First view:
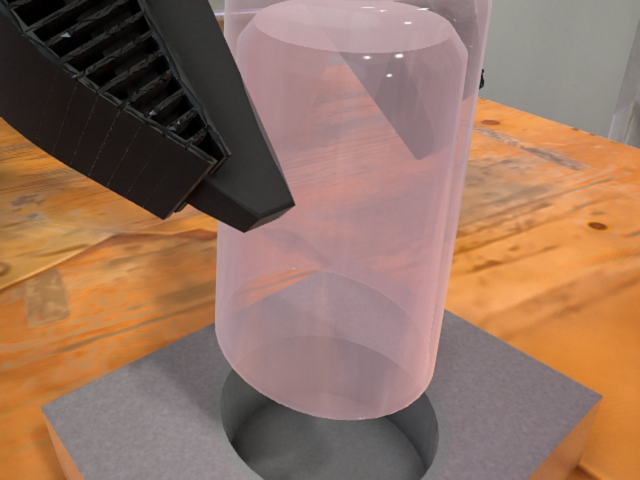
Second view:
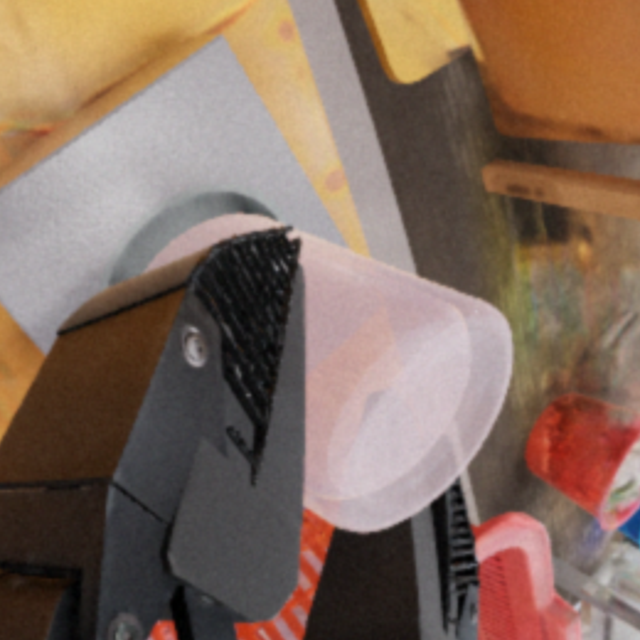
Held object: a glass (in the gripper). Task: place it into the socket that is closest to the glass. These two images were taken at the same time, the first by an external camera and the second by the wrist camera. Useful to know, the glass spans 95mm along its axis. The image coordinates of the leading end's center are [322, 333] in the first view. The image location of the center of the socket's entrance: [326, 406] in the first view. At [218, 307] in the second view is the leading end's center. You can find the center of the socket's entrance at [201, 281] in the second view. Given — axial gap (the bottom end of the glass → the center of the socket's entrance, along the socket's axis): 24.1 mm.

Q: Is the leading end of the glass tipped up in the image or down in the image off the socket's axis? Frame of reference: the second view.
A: Down
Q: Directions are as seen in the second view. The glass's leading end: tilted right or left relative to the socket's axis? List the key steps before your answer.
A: Leading end at [218, 307]
50 mm back along its center line: [312, 362]
If it were straight, that would be at [301, 373]
The difference has a component of 11.7 px right
At about 3.64 px/mm, that's 11.7 / 3.64 = 3.2 mm
Its tail end leans asin(3.2 / 50) = 4° that way, so its leading end points left
Answer: Left
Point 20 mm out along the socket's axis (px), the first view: [326, 354]
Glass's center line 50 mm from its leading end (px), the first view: [335, 173]
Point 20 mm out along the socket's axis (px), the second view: [225, 300]
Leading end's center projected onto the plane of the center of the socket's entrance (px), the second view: [189, 284]
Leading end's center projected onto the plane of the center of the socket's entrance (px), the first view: [322, 395]
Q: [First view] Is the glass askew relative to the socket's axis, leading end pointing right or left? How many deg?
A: Left, 3°
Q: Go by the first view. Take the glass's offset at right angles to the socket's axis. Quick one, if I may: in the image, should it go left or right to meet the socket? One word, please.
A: right
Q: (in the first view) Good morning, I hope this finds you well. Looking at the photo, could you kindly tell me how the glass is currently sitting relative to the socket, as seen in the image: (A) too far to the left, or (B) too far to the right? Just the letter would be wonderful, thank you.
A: A
